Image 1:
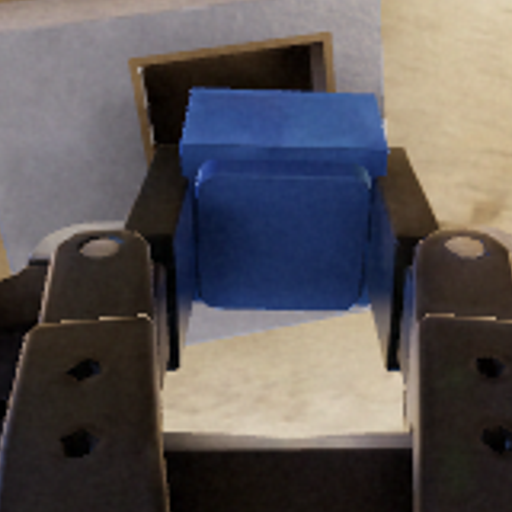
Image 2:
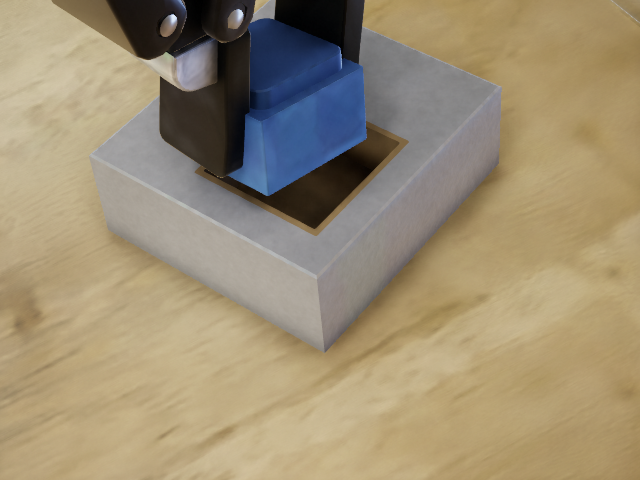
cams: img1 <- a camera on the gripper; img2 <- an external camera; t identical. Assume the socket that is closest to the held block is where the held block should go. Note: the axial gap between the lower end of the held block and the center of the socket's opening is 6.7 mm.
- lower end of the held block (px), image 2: (270, 143)
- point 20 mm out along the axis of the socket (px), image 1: (259, 182)

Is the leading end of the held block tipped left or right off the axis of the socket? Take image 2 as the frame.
left
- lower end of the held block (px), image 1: (281, 168)

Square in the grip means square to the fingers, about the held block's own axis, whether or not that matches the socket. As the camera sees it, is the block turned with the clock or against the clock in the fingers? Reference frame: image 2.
with

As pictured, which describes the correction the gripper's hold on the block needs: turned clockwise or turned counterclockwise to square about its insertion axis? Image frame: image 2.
It needs to be turned counterclockwise.
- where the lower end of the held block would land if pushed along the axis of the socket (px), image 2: (273, 164)

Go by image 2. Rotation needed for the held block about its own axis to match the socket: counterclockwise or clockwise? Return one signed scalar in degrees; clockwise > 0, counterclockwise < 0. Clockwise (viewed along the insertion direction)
-7

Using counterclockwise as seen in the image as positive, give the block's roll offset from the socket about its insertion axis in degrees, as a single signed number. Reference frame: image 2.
-7
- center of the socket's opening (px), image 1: (243, 139)
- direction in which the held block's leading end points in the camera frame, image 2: [0.06, 0.82, 0.57]
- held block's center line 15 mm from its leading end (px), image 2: (265, 87)
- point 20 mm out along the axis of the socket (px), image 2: (295, 94)

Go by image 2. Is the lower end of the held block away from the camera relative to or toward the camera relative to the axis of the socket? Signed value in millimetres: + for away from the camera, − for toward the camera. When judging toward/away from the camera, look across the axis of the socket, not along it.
-1.3

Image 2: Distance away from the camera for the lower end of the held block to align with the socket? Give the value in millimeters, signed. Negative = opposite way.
1.3
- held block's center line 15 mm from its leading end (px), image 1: (281, 216)
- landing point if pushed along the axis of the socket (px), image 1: (275, 155)
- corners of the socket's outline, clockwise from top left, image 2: (203, 170), (290, 90), (400, 142), (314, 229)
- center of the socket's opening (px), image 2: (302, 156)

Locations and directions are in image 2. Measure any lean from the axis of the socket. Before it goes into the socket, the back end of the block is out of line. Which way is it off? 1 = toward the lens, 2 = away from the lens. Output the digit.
2

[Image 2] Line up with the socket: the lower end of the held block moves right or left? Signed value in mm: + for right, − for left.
6.9

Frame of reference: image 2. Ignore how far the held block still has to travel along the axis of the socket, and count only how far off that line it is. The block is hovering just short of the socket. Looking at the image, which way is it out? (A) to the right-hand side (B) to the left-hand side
B

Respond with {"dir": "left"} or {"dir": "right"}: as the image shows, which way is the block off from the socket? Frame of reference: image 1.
{"dir": "right"}
